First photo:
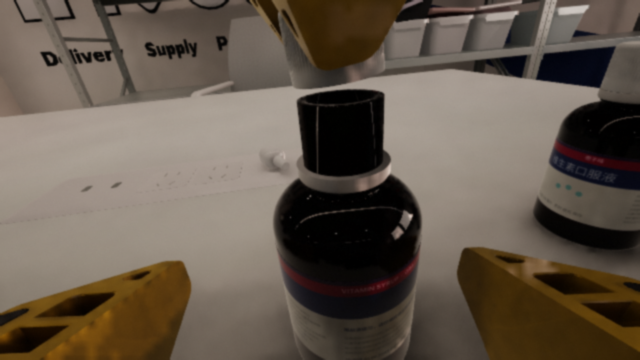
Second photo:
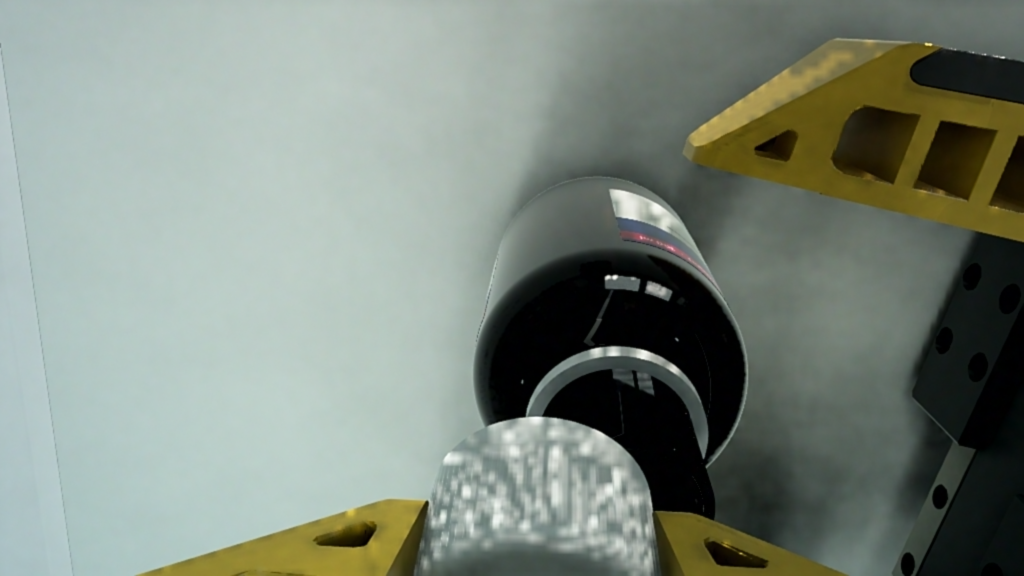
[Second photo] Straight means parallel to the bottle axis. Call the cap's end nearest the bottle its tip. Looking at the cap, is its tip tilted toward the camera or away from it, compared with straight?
toward
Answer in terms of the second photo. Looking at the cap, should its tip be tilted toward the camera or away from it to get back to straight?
away
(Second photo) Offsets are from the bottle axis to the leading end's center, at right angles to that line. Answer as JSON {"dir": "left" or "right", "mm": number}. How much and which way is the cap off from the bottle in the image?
{"dir": "left", "mm": 10.7}
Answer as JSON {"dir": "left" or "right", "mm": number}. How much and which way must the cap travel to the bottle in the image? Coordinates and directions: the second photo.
{"dir": "right", "mm": 10.7}
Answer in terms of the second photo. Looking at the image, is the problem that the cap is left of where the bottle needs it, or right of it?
It's left of it.
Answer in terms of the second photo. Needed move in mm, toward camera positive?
-3.8 mm
